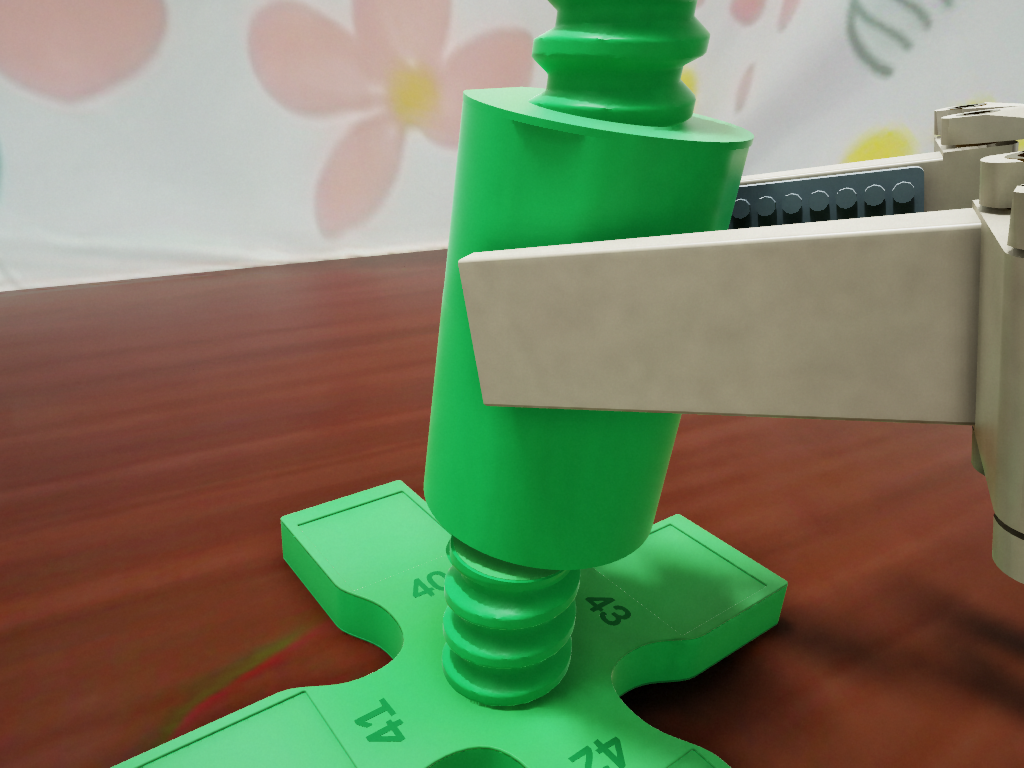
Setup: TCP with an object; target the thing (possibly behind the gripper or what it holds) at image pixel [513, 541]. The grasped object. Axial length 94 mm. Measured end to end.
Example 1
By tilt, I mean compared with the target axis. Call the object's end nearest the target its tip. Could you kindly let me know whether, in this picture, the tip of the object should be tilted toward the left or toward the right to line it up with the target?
The tip should be tilted toward the right.
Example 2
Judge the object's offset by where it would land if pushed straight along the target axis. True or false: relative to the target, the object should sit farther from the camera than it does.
False
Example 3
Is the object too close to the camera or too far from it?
Too far
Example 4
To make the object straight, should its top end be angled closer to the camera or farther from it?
It should be angled farther from the camera.
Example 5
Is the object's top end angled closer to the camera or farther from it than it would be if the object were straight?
It's angled closer to the camera.
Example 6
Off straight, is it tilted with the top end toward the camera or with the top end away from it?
Top toward
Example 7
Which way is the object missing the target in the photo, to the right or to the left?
It's missing it to the right.
